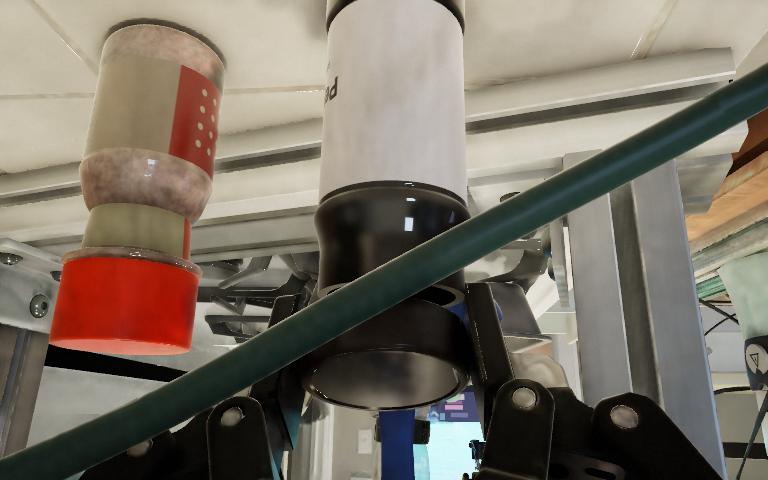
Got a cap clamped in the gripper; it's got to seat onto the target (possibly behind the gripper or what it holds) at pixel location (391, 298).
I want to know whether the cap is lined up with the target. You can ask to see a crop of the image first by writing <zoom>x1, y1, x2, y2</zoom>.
<zoom>260, 220, 510, 470</zoom>
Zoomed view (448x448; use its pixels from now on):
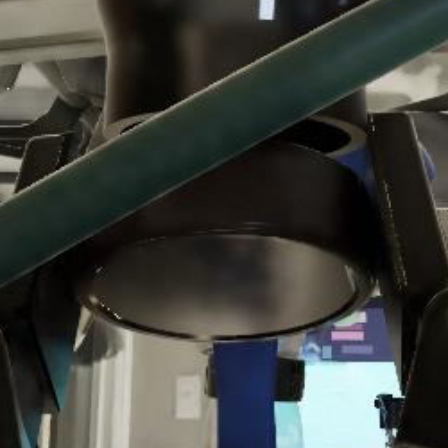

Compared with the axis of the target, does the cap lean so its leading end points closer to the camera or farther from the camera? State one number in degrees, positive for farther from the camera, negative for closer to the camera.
18

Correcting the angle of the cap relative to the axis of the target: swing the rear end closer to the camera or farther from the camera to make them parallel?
farther

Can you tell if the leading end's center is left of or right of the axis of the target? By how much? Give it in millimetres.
left, 1.7 mm

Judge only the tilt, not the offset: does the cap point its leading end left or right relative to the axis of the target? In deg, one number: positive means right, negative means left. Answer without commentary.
-1

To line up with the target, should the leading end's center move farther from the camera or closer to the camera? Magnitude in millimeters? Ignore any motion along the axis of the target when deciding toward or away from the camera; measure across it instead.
closer, 6.0 mm

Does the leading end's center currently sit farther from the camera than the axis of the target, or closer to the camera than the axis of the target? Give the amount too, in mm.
farther, 6.0 mm
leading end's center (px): (223, 207)
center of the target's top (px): (235, 140)
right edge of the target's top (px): (368, 142)
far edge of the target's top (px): (234, 165)
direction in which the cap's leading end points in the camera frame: [-0.01, -0.81, 0.59]
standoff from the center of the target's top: 9.3 mm
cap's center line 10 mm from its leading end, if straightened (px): (222, 273)
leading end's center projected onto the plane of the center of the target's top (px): (224, 148)
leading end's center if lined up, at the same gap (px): (234, 202)
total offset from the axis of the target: 6.2 mm
